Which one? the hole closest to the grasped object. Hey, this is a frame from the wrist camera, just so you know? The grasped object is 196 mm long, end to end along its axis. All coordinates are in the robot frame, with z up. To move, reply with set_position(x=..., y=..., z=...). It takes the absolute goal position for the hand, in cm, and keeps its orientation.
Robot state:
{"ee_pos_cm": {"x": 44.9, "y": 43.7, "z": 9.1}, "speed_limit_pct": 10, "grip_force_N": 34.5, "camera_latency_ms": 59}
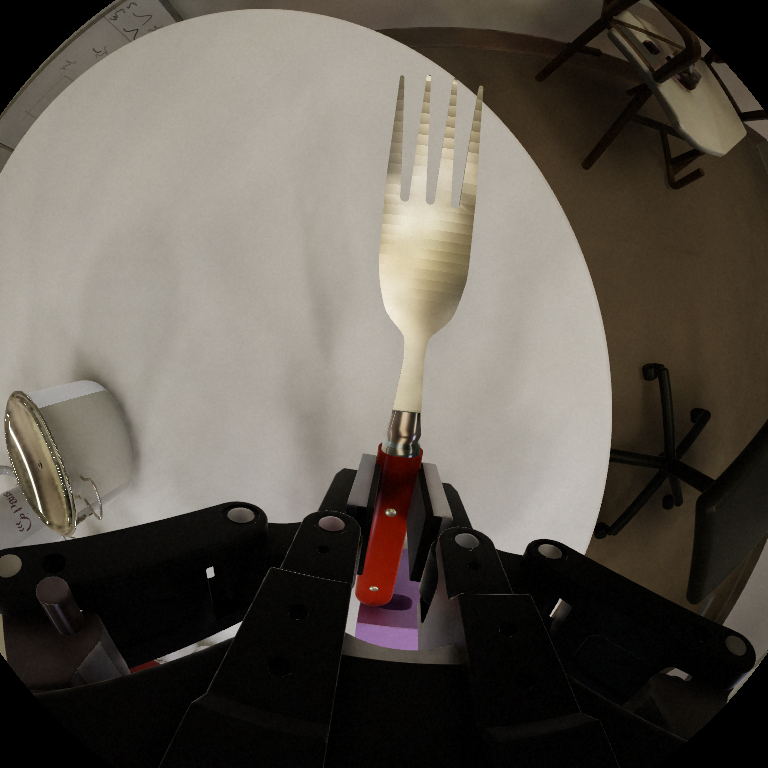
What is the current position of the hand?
{"x": 44.9, "y": 43.7, "z": 9.1}
